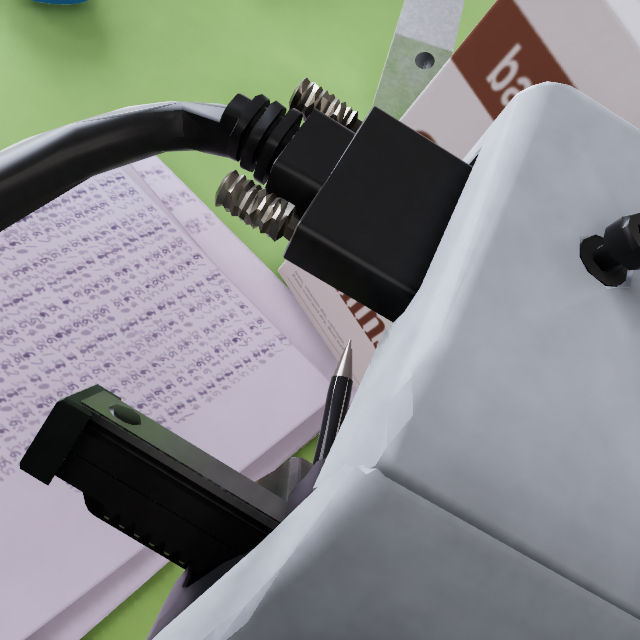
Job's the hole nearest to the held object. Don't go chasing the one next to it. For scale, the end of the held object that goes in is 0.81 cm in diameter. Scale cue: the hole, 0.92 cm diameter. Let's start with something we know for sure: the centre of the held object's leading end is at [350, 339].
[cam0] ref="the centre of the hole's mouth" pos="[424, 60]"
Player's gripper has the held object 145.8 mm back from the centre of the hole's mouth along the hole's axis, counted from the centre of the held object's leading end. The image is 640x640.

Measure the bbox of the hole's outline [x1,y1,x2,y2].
[414, 51, 434, 69]
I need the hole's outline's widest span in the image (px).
20 px
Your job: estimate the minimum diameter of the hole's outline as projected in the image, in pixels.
17 px
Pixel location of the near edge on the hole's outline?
[426, 52]
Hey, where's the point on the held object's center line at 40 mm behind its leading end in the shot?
[328, 447]
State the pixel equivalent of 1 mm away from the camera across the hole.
1.9
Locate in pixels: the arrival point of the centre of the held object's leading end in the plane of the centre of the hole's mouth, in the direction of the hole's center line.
[420, 63]
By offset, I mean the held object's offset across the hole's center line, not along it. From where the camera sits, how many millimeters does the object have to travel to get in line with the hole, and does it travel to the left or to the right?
1.6 mm, to the right
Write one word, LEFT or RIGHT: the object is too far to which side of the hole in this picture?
LEFT
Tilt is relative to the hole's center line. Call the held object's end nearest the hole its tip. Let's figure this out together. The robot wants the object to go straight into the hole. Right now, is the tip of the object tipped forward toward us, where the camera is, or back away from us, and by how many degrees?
Back away from us, 3 degrees.
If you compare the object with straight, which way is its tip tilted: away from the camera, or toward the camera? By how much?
Away from the camera, 3 degrees
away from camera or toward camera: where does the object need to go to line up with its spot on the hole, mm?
toward camera, 1.8 mm
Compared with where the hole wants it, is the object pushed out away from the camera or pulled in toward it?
Pushed out
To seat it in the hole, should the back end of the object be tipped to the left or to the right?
left
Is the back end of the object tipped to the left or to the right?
right
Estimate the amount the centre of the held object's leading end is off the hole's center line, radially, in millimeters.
2.4 mm
